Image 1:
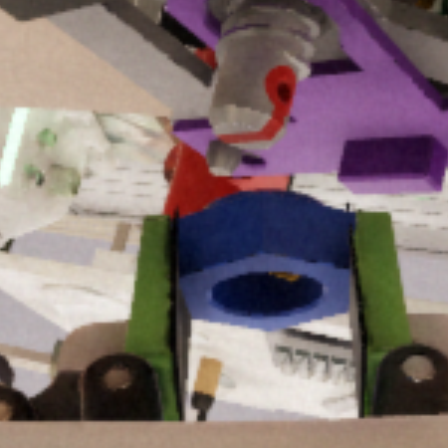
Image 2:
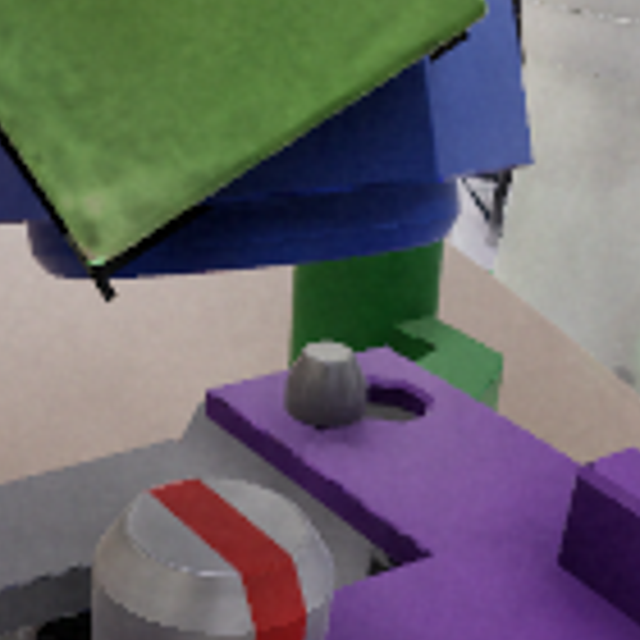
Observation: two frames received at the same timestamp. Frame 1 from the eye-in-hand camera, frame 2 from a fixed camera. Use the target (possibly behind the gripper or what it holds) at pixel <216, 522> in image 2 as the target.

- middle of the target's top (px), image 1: [242, 137]
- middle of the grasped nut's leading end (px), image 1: [264, 220]
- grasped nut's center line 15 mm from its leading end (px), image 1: [267, 291]
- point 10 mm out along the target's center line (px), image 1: [230, 183]
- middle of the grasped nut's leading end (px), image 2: [248, 251]
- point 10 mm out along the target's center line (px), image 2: [223, 379]
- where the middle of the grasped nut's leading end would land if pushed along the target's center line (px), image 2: [239, 463]
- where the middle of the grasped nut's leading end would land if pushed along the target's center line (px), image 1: [282, 148]
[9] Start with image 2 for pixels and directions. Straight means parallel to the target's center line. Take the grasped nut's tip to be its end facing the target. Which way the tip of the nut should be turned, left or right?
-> It should be turned to the left.
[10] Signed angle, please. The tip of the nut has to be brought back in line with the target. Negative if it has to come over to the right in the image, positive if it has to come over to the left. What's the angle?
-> 8.3°
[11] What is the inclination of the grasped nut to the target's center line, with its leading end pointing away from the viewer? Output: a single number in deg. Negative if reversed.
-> -14.7
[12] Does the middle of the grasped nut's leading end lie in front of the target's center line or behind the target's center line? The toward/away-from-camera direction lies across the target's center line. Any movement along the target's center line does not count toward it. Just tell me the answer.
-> behind
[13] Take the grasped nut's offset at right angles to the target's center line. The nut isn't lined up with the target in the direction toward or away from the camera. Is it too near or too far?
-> Too far
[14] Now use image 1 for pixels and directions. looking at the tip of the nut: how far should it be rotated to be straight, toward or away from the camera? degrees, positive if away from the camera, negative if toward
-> -9.9°
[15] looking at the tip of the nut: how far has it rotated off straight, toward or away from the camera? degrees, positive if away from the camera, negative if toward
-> +9.9°
